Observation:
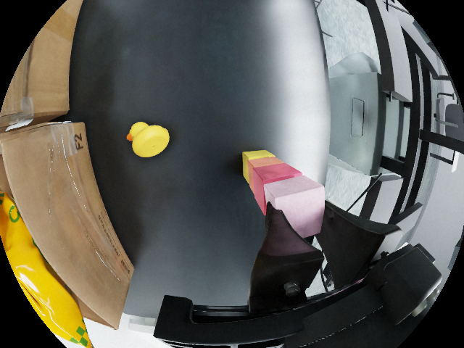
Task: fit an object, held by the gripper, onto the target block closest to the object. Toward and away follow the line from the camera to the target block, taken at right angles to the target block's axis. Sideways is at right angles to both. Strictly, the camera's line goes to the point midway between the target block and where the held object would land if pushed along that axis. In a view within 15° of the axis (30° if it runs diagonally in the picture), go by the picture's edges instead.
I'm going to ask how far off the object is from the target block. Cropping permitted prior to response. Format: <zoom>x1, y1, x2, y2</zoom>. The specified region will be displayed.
<zoom>240, 140, 340, 240</zoom>
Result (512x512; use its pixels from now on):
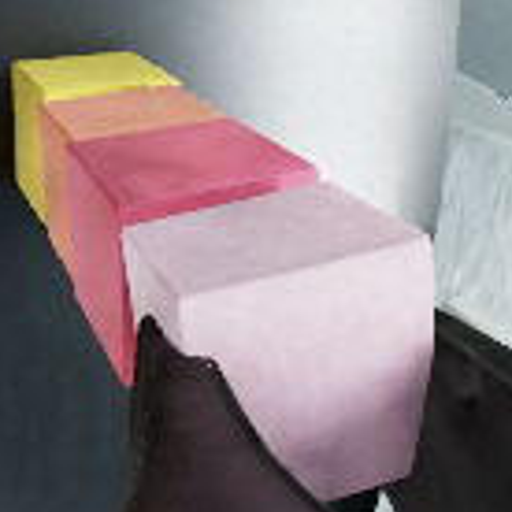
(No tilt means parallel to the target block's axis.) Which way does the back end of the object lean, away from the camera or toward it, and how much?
Toward the camera, 11 degrees.
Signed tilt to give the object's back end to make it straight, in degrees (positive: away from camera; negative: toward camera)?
+11°
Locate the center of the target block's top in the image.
(223, 281)
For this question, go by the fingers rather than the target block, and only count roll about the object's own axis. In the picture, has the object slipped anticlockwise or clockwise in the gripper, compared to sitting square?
anticlockwise
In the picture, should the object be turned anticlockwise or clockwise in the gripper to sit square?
clockwise
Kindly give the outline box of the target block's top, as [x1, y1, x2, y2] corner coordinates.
[117, 165, 322, 391]
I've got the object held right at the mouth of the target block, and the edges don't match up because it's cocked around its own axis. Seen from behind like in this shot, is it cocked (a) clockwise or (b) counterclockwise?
b
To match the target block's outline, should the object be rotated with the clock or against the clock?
with
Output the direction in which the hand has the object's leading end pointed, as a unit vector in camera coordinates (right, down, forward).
[-0.01, -0.19, 0.98]
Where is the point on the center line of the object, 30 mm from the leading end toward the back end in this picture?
(310, 382)
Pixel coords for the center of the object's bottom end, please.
(239, 304)
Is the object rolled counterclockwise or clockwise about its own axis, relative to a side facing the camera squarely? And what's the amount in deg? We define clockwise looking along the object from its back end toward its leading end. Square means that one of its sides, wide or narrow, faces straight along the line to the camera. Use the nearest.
clockwise, 33°
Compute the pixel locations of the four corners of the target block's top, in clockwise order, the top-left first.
(117, 201), (322, 165), (309, 347), (122, 391)
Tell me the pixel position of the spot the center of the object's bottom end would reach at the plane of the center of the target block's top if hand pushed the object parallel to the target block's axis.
(219, 283)
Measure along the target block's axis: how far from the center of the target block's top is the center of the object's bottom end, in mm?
7.9 mm
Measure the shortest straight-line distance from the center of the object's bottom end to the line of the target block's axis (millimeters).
0.8 mm
